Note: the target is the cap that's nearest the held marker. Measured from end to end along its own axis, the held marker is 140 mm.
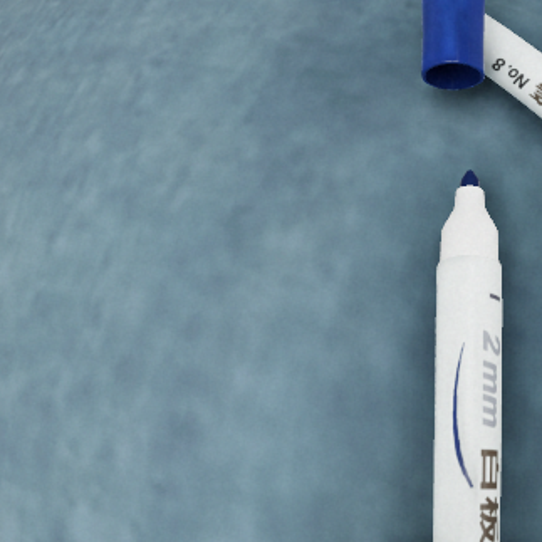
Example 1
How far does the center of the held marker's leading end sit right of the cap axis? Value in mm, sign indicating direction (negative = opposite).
4
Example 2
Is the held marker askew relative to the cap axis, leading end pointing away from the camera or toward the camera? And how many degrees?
away, 10 degrees
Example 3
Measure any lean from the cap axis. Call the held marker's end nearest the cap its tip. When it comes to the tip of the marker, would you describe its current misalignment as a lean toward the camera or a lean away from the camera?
Away
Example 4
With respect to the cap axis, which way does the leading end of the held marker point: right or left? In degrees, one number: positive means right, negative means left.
0
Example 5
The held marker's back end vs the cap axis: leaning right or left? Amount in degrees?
0 degrees
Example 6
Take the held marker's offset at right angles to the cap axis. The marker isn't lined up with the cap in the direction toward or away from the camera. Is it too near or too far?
Too far
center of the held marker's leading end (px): [469, 171]
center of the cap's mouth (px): [453, 76]
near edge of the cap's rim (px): [452, 63]
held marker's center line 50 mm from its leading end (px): [468, 367]
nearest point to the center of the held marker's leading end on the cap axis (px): [452, 162]
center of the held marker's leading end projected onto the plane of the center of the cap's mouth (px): [470, 88]
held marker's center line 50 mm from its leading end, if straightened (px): [468, 370]
